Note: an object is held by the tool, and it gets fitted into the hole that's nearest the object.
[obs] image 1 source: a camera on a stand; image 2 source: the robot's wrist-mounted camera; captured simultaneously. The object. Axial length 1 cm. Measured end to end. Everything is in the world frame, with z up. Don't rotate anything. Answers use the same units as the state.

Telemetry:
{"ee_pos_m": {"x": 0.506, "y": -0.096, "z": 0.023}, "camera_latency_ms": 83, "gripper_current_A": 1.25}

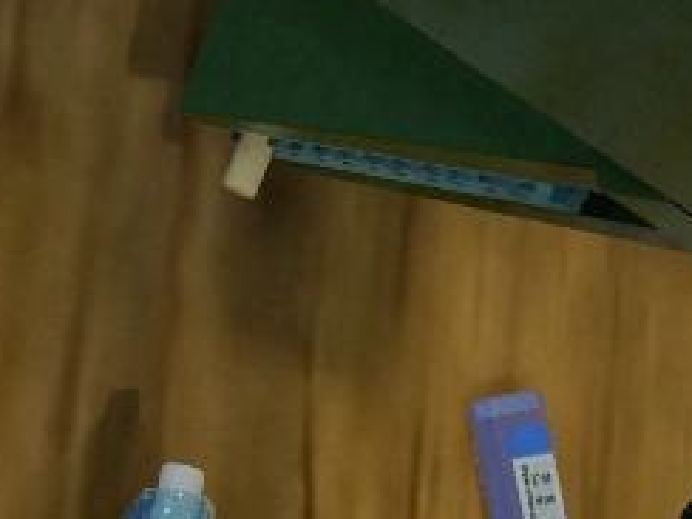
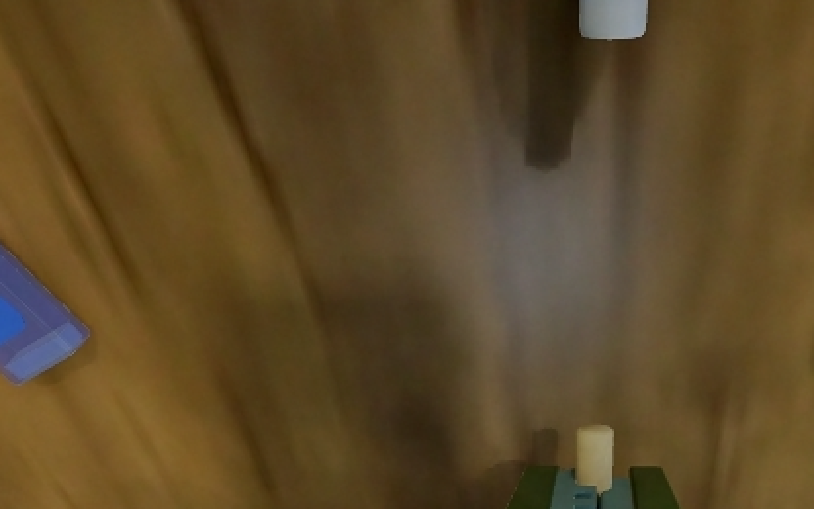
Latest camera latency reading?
83 ms
